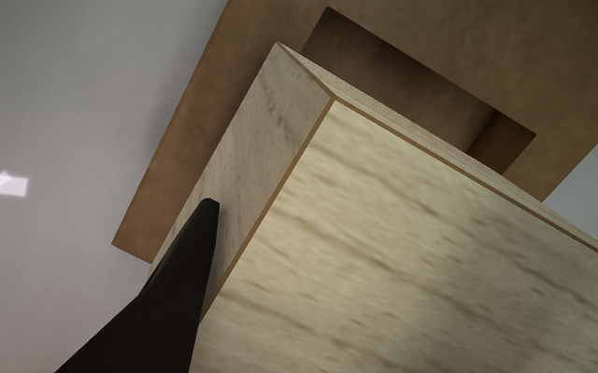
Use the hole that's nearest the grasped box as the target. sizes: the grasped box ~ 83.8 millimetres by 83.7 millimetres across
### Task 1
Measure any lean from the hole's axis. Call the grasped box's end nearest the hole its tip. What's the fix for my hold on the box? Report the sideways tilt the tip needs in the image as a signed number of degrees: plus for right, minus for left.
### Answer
13°

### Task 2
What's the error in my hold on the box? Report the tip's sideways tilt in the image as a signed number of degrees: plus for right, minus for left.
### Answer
-13°

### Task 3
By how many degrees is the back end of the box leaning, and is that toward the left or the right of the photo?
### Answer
13°, toward the right.

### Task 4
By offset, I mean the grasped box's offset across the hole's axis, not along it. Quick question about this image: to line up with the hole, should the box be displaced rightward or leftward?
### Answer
It should be displaced rightward.

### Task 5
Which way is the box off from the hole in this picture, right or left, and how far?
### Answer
Left, 15.1 mm

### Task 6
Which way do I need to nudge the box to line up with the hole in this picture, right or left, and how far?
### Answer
Right, 15.1 mm

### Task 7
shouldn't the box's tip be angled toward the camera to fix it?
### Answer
yes

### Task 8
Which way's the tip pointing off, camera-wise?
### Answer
Away from the camera.

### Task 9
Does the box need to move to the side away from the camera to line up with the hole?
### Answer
No

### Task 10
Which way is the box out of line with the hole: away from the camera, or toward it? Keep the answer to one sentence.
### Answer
It is out of line away from the camera.
